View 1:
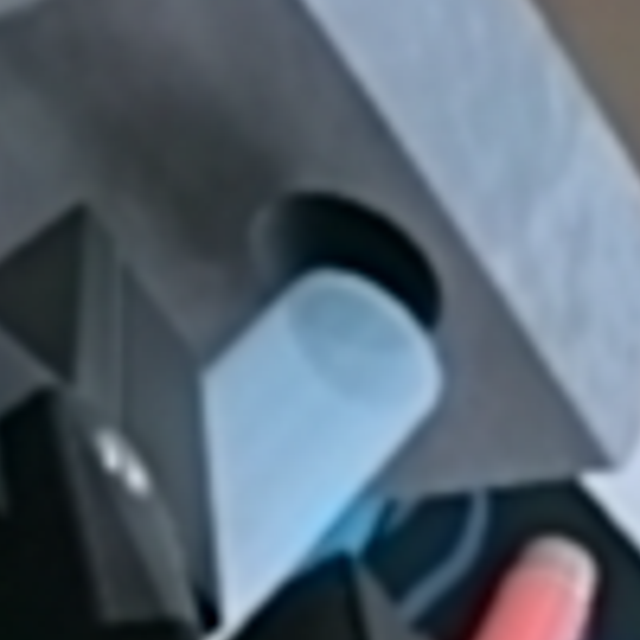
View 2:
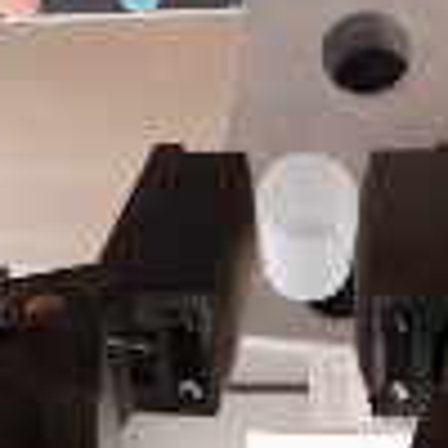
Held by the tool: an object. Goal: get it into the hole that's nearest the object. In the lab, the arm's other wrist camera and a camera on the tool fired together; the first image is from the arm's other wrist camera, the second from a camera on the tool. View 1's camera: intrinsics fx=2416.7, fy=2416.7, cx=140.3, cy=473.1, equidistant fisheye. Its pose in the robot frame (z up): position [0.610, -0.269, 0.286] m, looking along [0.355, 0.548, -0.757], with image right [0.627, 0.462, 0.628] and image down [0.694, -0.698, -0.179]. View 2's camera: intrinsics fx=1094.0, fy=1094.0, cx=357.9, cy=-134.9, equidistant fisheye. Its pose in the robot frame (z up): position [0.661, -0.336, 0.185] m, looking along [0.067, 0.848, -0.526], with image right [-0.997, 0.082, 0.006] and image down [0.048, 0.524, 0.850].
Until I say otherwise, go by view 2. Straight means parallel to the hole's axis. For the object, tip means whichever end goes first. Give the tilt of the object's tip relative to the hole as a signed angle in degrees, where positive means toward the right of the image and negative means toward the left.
-7°
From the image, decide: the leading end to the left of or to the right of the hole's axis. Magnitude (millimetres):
Left, 6.0 mm
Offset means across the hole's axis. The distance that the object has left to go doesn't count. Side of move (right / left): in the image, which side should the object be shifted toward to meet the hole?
Right
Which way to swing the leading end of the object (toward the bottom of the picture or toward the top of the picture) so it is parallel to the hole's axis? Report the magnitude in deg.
Up, 7°
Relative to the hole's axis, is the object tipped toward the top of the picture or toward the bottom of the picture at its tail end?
Up
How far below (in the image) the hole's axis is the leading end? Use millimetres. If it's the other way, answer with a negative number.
-2.0
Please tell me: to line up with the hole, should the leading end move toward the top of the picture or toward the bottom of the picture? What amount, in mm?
Down, 2.0 mm
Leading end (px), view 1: [361, 346]
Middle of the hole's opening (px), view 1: [345, 273]
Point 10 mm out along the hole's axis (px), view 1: [294, 354]
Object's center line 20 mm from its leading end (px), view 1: [221, 496]
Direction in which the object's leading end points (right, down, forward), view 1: [0.61, -0.62, 0.50]
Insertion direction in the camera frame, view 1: [0.46, -0.70, 0.55]
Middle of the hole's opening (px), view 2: [342, 272]
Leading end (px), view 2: [307, 260]
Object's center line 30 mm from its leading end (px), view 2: [307, 201]
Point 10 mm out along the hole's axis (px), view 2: [336, 262]
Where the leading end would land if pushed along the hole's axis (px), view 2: [308, 262]
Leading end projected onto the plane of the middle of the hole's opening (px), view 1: [371, 330]
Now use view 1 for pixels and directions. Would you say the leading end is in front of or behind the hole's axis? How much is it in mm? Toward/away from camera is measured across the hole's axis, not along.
Behind, 4.6 mm
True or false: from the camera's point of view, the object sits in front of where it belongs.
False
